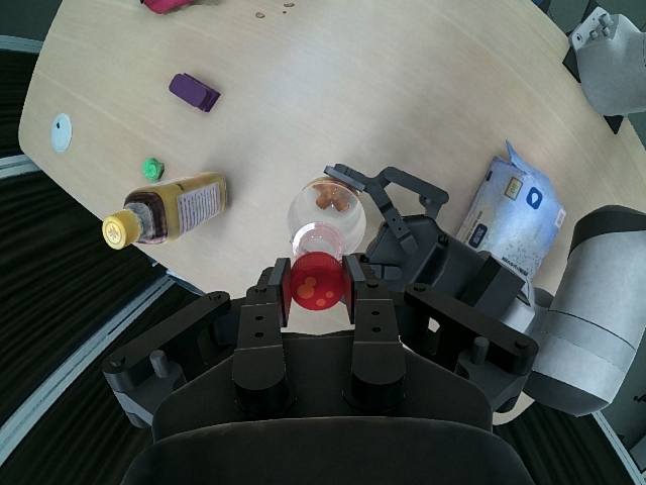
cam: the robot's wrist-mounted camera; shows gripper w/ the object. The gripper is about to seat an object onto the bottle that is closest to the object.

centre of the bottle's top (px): (316, 257)
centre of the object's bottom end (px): (316, 274)
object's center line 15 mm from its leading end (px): (317, 289)
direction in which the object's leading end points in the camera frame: [-0.05, -0.40, 0.91]
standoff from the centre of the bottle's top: 3.2 mm
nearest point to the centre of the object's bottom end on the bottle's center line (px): (316, 259)

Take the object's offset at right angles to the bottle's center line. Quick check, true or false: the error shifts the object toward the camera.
False

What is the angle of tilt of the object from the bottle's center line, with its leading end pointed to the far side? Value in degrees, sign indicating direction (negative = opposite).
-3

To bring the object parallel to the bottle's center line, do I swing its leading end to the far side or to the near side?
far side

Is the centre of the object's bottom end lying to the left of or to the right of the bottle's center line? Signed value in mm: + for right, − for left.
2.0

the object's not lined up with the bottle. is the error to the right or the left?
to the right

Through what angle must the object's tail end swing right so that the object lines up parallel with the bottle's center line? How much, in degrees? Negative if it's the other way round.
-7

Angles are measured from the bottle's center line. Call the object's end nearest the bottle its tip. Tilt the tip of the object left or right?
Right
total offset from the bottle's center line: 9.4 mm
